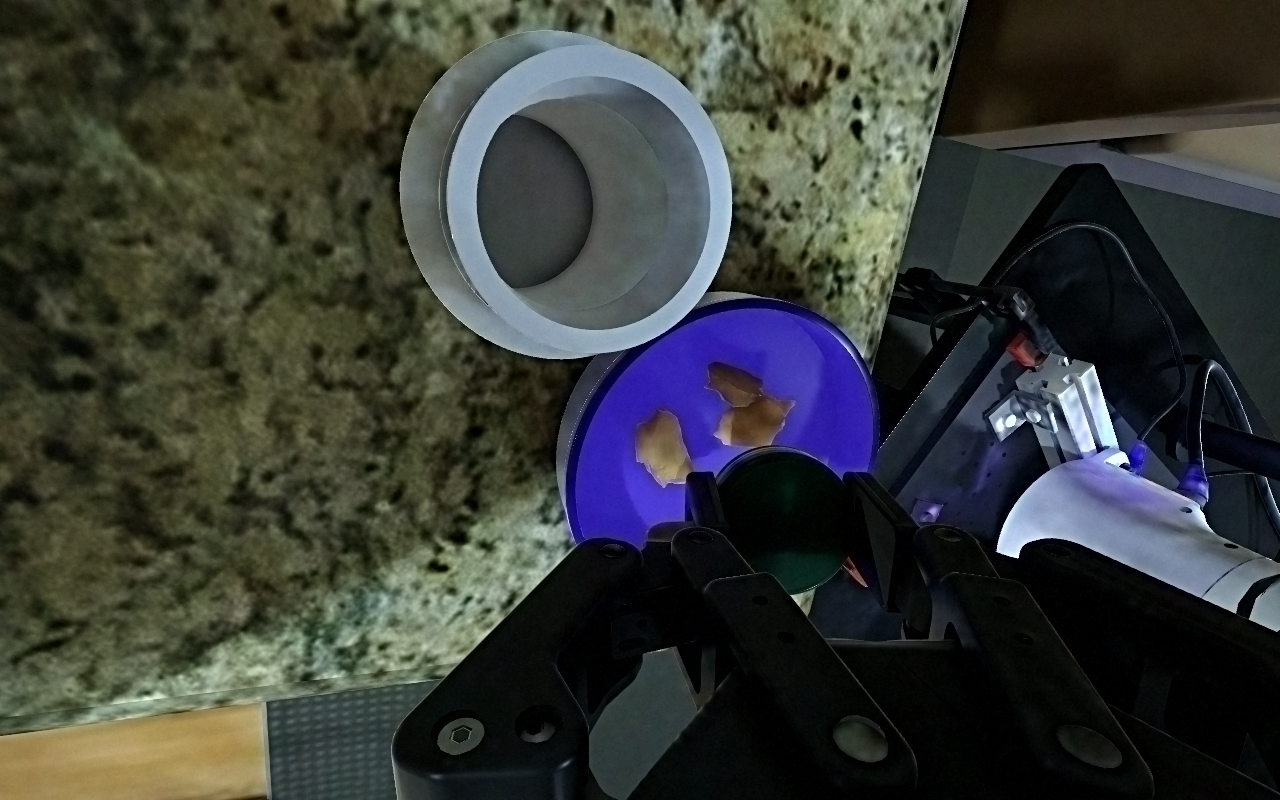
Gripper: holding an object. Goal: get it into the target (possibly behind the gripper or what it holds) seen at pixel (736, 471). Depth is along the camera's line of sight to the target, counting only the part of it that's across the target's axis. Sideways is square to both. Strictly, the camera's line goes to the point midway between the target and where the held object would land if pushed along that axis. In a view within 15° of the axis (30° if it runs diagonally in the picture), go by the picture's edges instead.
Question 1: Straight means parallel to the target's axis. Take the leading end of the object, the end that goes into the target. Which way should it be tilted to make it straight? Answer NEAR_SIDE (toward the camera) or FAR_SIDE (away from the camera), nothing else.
NEAR_SIDE
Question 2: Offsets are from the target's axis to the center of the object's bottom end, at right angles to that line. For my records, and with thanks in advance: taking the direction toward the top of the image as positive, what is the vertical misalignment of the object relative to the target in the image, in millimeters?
-1.6 mm
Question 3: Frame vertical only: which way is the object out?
Toward the bottom
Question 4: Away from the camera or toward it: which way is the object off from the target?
toward
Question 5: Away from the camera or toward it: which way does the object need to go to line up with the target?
away
